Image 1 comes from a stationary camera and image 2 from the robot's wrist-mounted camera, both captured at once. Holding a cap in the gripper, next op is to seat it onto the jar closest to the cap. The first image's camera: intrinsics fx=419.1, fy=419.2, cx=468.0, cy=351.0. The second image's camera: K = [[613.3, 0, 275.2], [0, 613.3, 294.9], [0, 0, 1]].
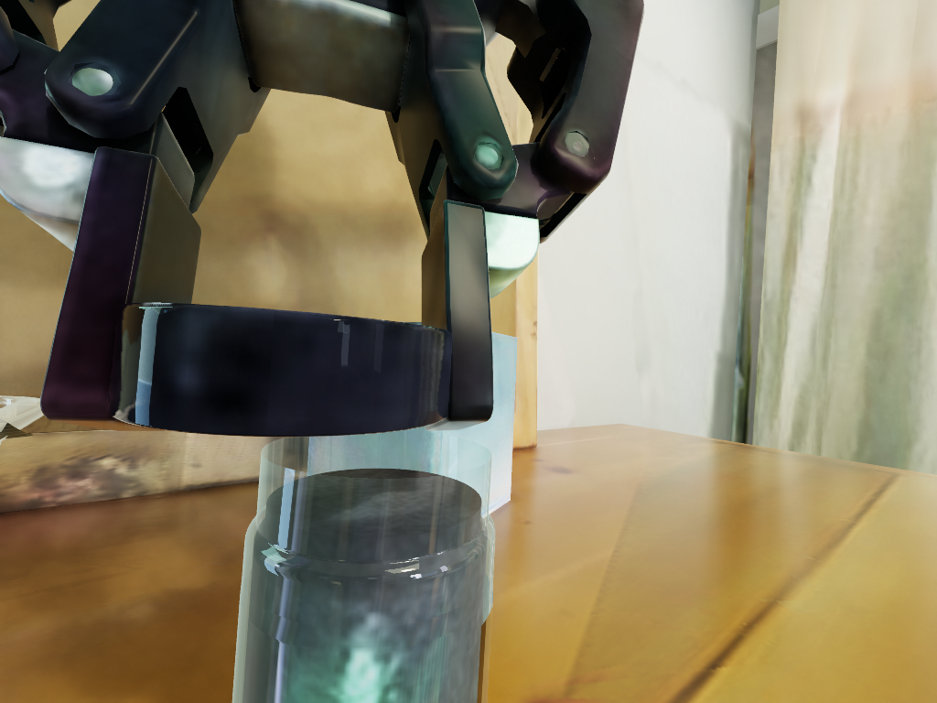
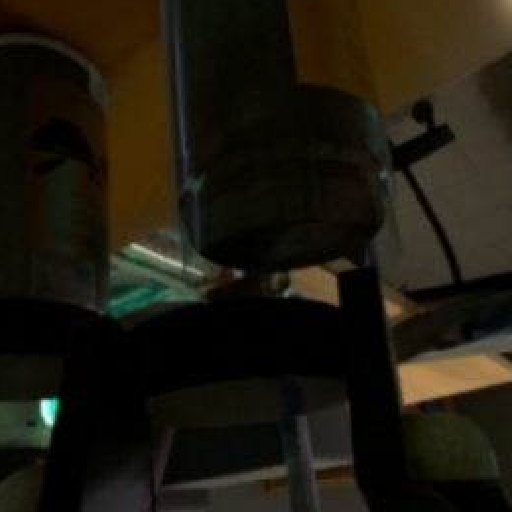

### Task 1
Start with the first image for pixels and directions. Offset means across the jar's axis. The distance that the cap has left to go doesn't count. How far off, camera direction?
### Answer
8.4 mm too close to the camera.
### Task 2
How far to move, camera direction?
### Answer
8.4 mm away from the camera.
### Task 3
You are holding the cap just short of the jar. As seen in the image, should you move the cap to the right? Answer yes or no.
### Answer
Yes
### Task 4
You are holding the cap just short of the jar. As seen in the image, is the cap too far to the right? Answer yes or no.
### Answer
No
